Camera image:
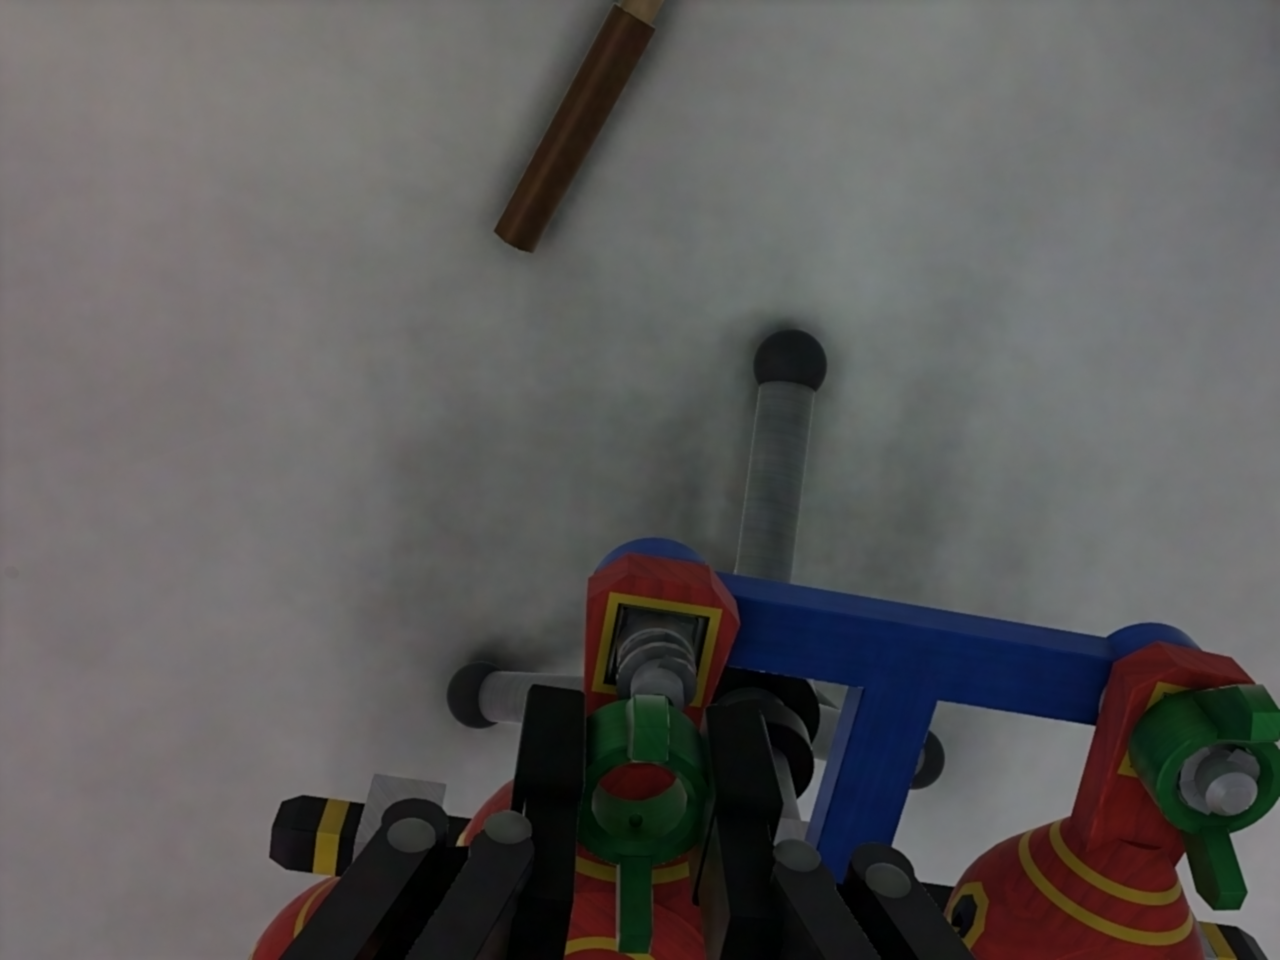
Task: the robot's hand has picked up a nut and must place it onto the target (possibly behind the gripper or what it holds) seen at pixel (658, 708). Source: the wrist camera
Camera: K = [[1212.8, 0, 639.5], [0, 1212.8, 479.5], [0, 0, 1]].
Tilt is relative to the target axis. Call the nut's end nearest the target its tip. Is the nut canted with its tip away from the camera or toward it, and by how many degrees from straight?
Tip away from the camera, 2.2°

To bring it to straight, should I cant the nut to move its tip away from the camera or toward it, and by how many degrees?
Tip toward the camera, 2.2°

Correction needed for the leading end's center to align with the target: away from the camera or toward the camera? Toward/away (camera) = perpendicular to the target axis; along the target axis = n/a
toward

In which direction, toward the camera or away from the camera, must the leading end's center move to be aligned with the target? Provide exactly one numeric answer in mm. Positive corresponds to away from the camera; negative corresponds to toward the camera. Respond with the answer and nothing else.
-4.9

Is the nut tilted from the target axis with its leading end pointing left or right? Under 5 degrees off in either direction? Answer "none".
none

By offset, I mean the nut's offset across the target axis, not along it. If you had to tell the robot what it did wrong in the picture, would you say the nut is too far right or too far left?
I'd say it's too far left.

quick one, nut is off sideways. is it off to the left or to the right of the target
to the left
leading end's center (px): (636, 756)
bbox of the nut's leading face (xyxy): [566, 696, 705, 814]
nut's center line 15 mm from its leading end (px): (641, 829)
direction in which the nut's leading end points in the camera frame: [-0.04, -0.36, 0.93]
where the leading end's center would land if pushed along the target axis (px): (635, 741)
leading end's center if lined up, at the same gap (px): (659, 723)
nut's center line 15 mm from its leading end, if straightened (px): (639, 833)
